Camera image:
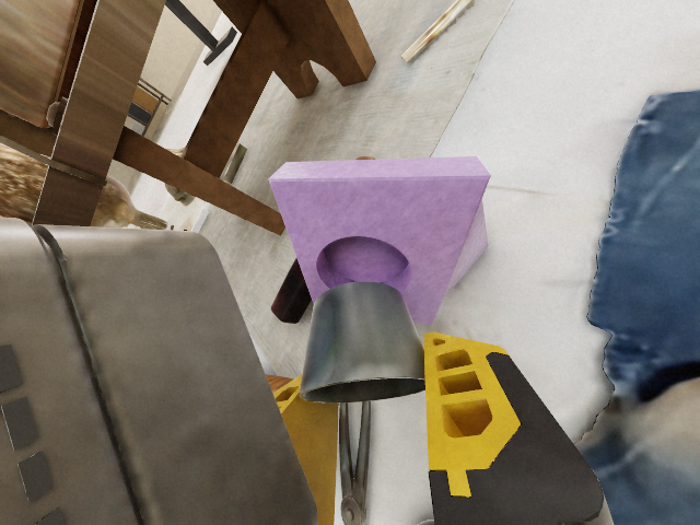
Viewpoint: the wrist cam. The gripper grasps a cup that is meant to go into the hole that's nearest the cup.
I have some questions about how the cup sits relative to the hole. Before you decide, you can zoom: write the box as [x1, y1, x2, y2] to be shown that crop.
[240, 200, 520, 480]
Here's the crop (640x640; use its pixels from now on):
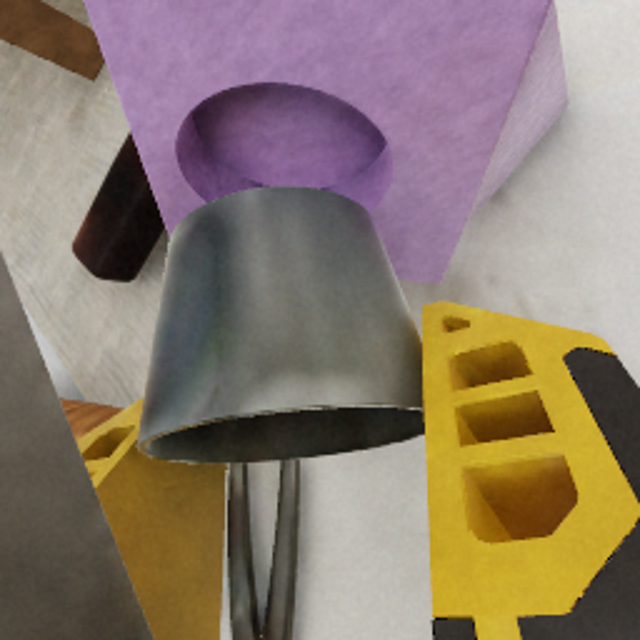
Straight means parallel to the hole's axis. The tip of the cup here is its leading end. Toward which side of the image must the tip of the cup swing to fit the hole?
Right
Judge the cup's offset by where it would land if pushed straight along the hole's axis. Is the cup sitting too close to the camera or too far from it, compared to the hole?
Too far
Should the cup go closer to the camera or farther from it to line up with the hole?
Closer
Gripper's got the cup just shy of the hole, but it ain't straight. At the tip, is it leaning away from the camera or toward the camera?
Toward
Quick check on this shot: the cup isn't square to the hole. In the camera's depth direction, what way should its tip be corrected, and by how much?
Away from the camera, 3.8°
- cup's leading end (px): (271, 239)
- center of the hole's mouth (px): (280, 169)
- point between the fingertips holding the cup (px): (310, 353)
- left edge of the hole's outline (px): (175, 151)
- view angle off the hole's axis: 48.5 degrees
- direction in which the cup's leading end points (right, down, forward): [-0.07, -0.76, 0.64]
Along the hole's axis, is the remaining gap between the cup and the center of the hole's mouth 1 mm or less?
no
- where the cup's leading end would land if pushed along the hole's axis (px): (280, 186)
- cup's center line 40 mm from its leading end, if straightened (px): (243, 412)
